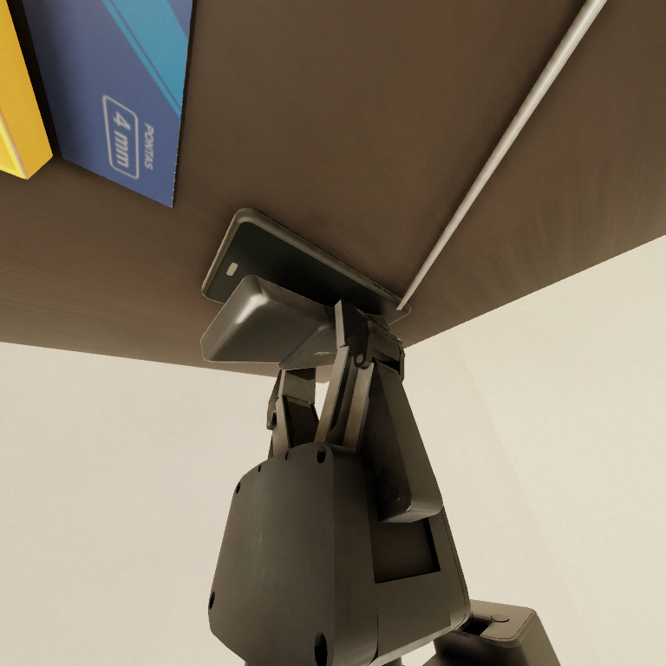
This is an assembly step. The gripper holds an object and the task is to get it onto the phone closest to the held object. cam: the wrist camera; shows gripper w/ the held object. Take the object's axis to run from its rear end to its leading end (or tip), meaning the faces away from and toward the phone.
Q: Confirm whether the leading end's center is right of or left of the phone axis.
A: Left

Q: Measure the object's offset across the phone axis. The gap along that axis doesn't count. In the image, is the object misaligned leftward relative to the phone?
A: Yes

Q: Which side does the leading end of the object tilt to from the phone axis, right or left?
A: Left

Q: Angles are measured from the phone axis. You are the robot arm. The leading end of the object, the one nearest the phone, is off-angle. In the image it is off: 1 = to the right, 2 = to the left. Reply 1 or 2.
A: 2

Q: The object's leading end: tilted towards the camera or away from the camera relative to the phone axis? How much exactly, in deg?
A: Towards, 3°

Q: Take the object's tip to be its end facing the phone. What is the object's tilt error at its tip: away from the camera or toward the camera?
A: The tip is off by 3° toward the camera.
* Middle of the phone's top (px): (322, 305)
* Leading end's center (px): (311, 329)
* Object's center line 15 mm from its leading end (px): (319, 347)
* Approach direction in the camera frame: [-0.12, -0.87, 0.48]
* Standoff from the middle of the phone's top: 19.1 mm
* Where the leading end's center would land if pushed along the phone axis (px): (310, 307)
